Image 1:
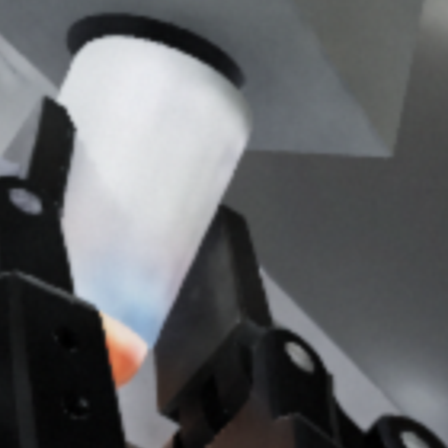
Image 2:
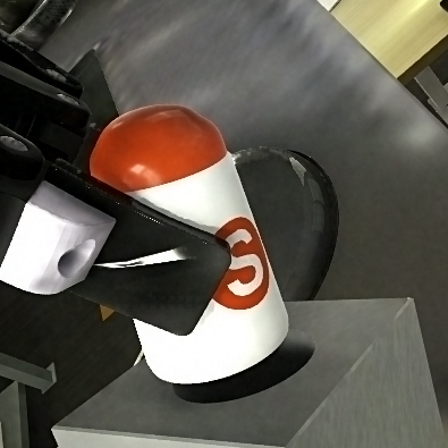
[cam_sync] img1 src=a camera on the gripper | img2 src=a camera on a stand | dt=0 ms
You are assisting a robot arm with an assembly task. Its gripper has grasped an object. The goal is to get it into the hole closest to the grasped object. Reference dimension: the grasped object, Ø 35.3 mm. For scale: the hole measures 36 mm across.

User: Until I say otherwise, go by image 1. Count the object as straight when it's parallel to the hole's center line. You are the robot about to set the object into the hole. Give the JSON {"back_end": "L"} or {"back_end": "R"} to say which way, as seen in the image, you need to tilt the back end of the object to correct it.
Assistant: {"back_end": "R"}
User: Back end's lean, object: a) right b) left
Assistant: b
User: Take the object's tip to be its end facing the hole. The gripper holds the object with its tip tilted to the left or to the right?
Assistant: The tip is tilted to the right.
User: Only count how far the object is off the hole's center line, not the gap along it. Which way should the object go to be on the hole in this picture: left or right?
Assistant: left
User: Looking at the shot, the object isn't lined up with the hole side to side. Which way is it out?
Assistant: Right
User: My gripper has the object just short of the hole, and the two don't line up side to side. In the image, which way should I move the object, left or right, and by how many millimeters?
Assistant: Left, 3 mm
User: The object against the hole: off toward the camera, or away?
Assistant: toward the camera
